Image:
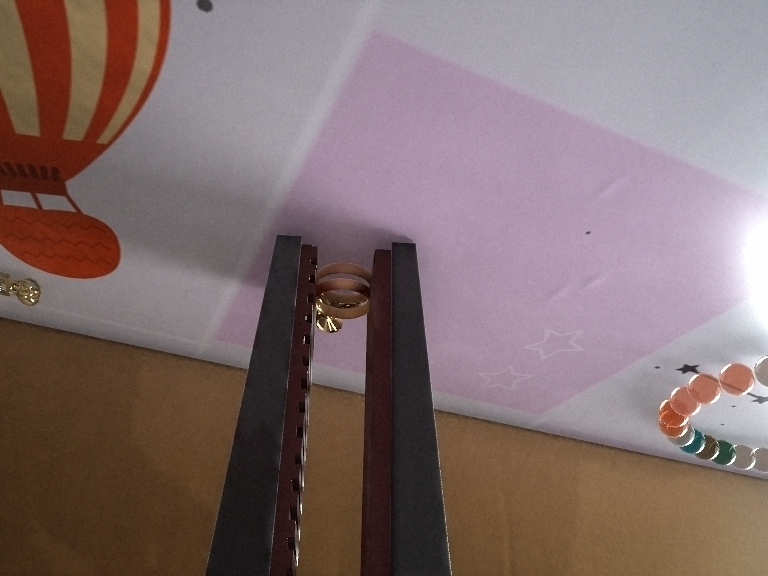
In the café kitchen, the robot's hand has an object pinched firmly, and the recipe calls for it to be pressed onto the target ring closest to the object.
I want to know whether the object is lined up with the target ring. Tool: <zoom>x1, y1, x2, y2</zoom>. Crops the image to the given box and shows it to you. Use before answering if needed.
<zoom>280, 210, 400, 330</zoom>
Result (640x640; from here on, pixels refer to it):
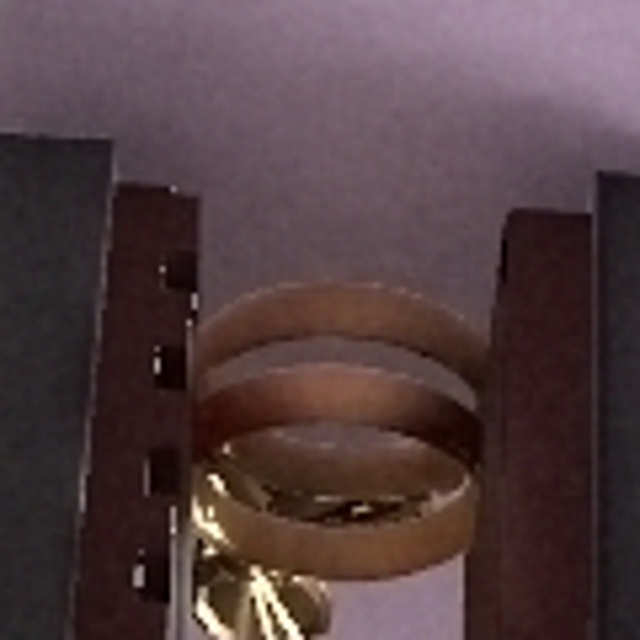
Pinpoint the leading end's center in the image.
(327, 452)
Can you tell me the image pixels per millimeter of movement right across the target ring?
26.4
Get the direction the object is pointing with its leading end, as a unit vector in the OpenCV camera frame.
[0.01, -0.84, 0.54]
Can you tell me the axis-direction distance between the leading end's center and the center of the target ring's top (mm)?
1.2 mm
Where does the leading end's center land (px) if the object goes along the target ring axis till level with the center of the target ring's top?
(330, 425)
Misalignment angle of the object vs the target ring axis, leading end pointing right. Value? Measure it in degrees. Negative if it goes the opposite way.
-1
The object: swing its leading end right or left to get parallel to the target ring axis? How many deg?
right, 1 degree
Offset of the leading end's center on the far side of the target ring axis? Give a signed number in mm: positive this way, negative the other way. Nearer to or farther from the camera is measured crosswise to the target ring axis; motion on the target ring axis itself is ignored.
0.3
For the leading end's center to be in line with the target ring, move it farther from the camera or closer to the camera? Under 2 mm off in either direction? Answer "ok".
ok
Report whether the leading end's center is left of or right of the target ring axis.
left
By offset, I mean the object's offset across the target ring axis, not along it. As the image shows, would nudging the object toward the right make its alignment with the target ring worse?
No
